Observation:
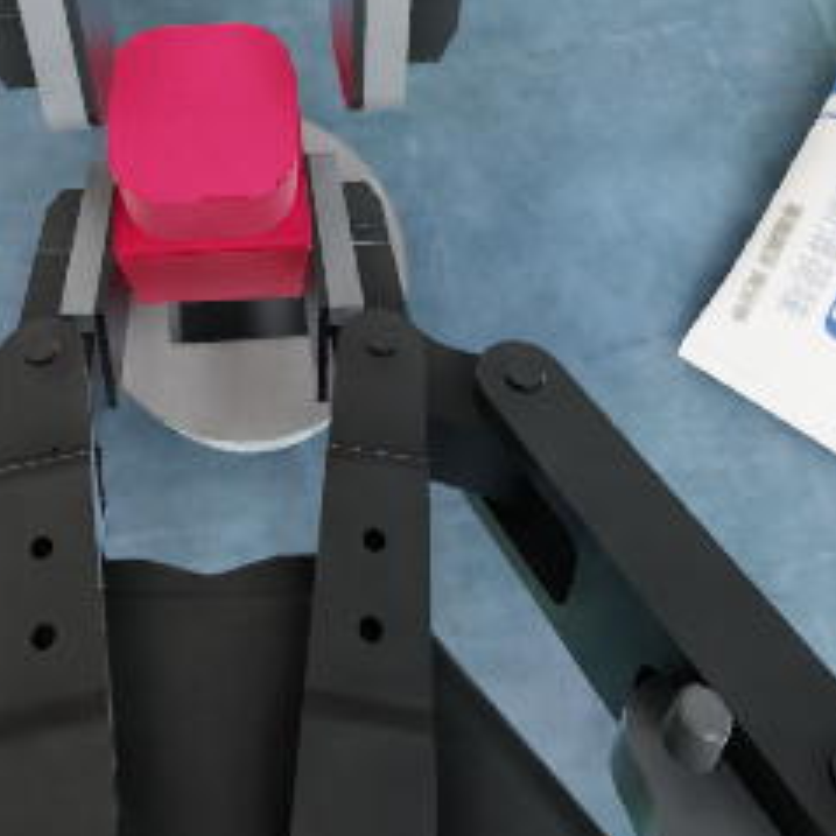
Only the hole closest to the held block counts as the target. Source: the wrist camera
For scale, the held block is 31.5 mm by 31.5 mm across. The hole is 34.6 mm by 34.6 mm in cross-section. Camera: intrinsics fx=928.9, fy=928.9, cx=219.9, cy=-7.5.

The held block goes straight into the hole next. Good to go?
Not yet. Move the held block 4.3 mm right and 1.2 mm down in the image. Then push it straight in.
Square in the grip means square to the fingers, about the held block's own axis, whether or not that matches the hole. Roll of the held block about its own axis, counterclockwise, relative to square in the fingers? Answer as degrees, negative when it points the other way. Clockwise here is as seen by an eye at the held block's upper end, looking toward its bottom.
+1
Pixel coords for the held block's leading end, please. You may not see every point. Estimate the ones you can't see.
(217, 220)
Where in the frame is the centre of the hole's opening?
(242, 260)
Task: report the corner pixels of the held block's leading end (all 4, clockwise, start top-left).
(138, 149), (289, 141), (302, 296), (138, 305)
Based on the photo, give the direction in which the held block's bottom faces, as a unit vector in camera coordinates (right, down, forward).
[0.04, 0.50, 0.87]
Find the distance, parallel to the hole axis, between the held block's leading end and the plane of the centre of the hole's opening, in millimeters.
Can't tell exactly when looking along the axis: probably 27 to 51 mm. A side view would help.
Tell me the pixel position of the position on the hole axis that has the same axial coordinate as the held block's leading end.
(238, 225)
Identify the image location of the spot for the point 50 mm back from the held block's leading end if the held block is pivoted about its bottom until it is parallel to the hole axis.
(201, 136)
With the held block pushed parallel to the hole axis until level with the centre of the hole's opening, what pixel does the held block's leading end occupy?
(223, 255)
